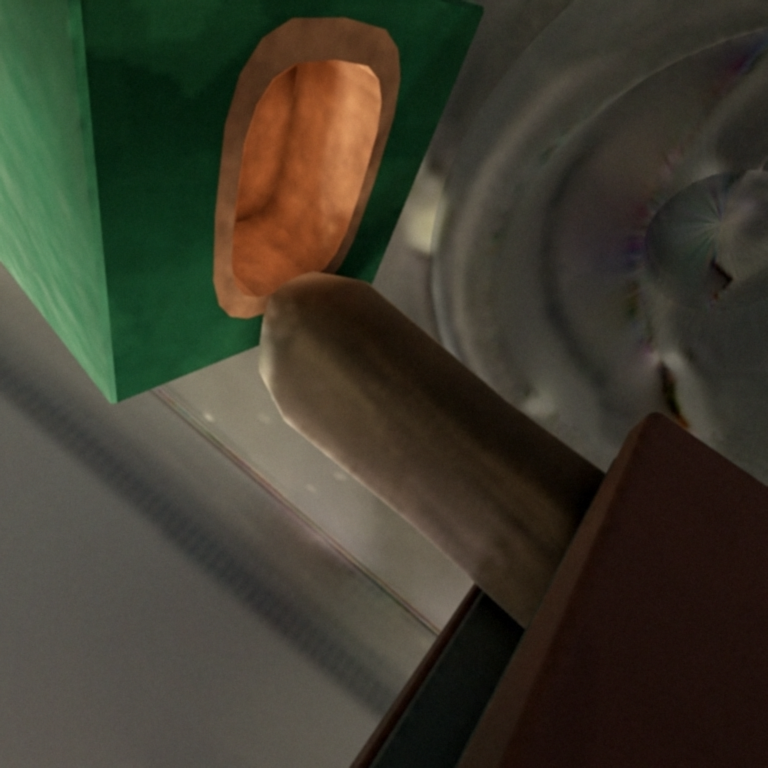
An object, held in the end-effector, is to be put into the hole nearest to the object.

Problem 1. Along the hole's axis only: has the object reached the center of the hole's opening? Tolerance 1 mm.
yes
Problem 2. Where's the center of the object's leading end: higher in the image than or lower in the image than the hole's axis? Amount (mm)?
lower, 13.7 mm
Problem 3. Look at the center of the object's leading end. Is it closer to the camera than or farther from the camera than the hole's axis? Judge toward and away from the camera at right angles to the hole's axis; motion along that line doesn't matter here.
farther
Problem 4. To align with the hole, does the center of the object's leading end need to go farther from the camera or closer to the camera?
closer
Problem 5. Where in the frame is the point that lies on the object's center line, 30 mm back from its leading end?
(442, 453)
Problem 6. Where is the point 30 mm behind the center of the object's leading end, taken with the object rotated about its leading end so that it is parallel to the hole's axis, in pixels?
(429, 468)
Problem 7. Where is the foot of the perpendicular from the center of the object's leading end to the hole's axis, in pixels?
(307, 198)
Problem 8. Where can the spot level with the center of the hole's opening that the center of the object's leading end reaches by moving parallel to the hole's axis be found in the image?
(283, 321)
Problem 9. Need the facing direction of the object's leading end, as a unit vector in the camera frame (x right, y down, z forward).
[-0.75, -0.61, 0.26]
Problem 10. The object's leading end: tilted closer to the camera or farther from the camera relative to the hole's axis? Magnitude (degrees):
closer, 1°
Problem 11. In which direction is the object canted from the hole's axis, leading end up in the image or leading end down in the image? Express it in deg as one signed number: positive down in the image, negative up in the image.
5
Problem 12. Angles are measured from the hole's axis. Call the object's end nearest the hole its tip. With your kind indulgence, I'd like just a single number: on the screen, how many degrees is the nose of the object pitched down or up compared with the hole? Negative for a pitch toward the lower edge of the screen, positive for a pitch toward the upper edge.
-5°
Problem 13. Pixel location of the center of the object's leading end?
(284, 322)
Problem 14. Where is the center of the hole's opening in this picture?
(305, 196)
